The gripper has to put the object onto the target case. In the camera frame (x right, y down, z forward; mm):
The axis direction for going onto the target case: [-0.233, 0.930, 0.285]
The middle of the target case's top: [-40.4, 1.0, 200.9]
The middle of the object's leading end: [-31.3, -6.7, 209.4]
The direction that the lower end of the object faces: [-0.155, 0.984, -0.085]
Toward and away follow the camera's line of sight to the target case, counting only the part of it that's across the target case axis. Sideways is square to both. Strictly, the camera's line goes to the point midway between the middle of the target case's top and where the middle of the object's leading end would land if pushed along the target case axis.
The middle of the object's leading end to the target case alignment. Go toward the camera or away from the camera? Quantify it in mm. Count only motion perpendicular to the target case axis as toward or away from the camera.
Toward, 9.5 mm

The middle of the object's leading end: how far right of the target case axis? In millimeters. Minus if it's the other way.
+8.8

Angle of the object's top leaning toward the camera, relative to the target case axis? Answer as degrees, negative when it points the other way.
-22
